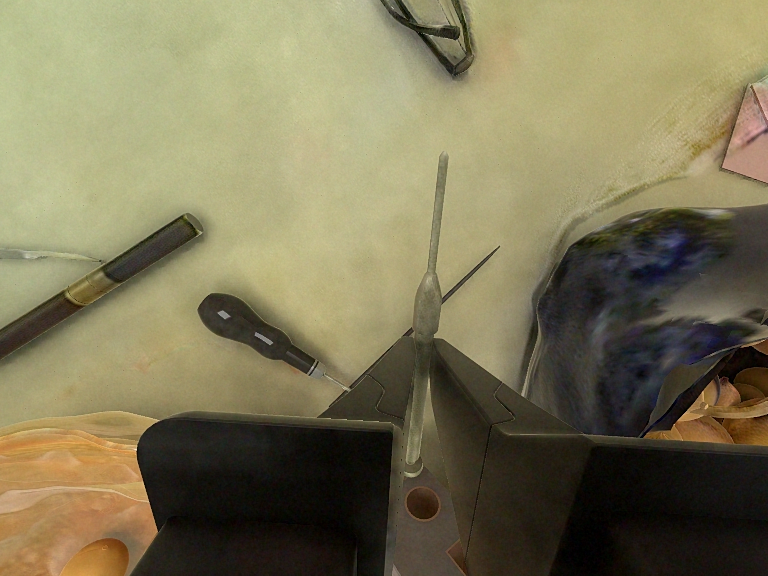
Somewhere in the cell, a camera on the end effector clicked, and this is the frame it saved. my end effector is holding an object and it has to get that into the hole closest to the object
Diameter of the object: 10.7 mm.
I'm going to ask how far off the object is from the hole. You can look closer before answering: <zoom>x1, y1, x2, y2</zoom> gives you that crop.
<zoom>340, 406, 510, 576</zoom>
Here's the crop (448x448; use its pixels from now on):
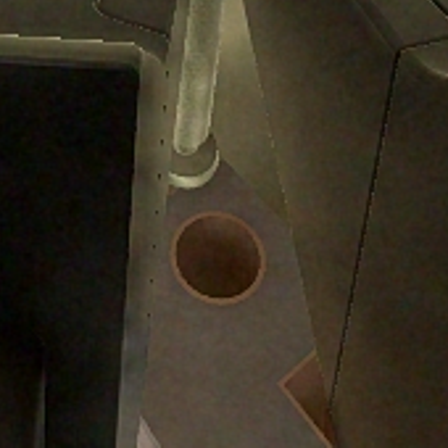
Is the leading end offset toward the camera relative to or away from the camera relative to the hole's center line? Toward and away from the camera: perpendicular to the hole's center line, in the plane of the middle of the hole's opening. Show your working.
Leading end at [183, 162], hole at [217, 255]
Gap along the axis ≈ 21.7 mm
Pushed straight in, it lands at [184, 260]
Its miss has a component of 6.9 px toward the camera
Scale that way ≈ 5.8 px/mm
Offset = 6.9 / 5.8 = 1.2 mm
So: toward
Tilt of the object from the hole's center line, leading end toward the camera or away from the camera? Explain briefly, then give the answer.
If it were straight, the object would be seen about 41° from end-on
It's seen about 34° from end-on
Its rear end leans 41 - 34 = 7° toward the camera, so its leading end points away from the camera
So: away
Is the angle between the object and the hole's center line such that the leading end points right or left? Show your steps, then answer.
Leading end at [183, 162]
30 mm back along its center line: [198, 29]
If it were straight, that would be at [181, 8]
The difference has a component of 16.7 px right
At about 6.87 px/mm, that's 16.7 / 6.87 = 2.4 mm
Its rear end leans asin(2.4 / 30) = 5° that way, so its leading end points left
So: left
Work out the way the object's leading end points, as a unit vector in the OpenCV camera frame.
[-0.03, 0.90, 0.44]
